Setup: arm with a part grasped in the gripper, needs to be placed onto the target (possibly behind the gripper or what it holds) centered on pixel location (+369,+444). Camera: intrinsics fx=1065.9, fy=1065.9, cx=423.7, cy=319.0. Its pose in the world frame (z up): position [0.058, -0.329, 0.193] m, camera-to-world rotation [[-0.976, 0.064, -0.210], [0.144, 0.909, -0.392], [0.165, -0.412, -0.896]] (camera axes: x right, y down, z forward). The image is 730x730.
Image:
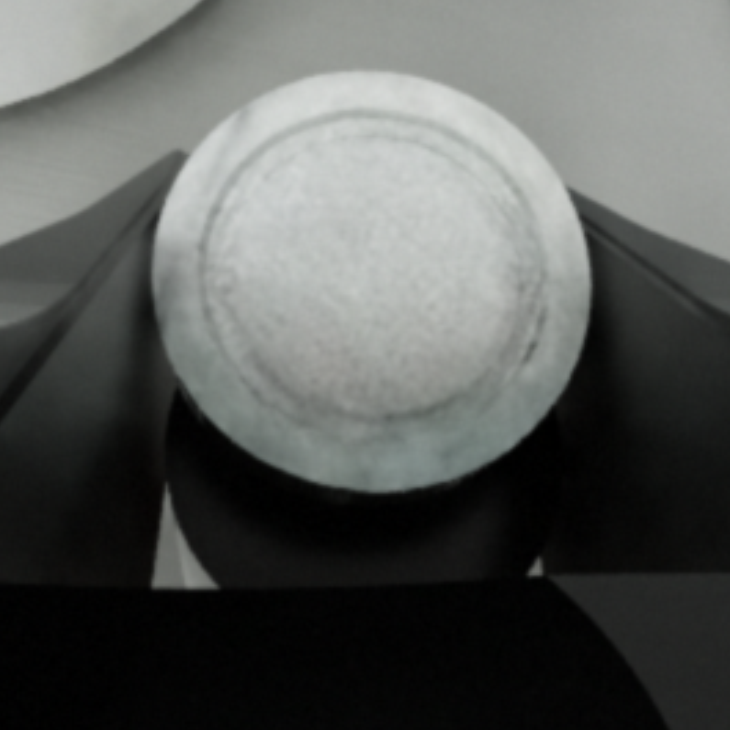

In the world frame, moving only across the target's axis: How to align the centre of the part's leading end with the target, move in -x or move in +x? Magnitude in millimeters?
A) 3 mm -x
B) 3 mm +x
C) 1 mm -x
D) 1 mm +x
D
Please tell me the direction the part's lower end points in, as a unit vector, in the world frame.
[-0.05, -0.16, -0.99]
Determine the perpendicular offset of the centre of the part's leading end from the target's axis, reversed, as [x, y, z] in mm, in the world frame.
[0.8, 13.5, 0.0]
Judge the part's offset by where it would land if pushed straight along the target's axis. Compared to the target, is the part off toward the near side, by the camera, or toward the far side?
Toward the far side, 13 mm.
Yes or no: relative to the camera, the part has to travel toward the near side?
Yes
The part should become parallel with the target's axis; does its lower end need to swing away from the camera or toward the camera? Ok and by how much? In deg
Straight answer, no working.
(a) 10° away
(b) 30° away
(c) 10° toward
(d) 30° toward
c
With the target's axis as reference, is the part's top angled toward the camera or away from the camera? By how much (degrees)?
toward, 10°
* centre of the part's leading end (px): [365, 307]
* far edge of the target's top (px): [422, 274]
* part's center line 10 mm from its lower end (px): [374, 279]
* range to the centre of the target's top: 10.8 cm
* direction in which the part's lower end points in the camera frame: [-0.14, 0.25, 0.96]
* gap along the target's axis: 4 mm
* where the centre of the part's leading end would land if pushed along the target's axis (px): [361, 321]
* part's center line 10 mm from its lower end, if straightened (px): [377, 262]
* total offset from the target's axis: 14 mm
